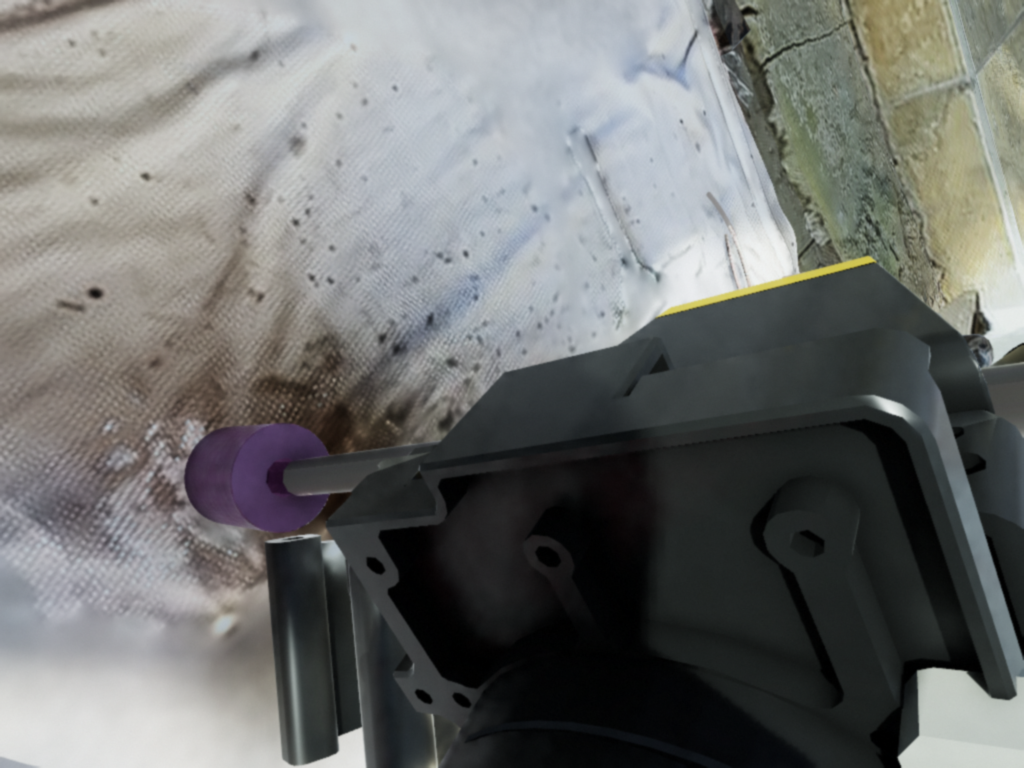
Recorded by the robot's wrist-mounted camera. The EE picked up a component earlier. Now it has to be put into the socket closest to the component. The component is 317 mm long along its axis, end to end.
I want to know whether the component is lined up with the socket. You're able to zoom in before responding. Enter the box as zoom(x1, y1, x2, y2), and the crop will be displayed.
zoom(240, 420, 360, 540)
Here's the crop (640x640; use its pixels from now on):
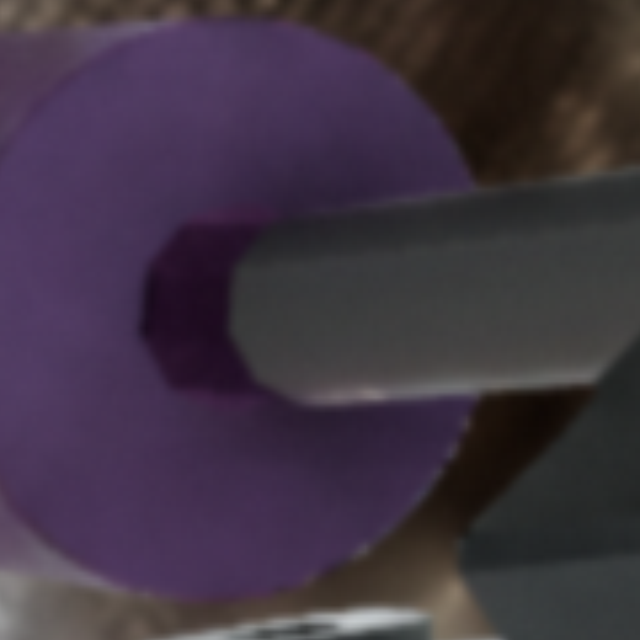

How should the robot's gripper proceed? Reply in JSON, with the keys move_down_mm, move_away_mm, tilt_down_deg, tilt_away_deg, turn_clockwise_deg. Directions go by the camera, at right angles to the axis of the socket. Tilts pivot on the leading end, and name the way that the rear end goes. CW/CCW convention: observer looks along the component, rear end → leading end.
{"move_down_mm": 0.1, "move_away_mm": -2.9, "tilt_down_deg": 4, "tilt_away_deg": -6, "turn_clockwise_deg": 0}
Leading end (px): (298, 307)
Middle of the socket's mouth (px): (237, 307)
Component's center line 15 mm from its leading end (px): (440, 295)
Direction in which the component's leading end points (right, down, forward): [-0.74, 0.13, 0.65]
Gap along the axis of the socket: 2.3 mm
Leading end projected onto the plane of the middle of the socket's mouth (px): (281, 306)
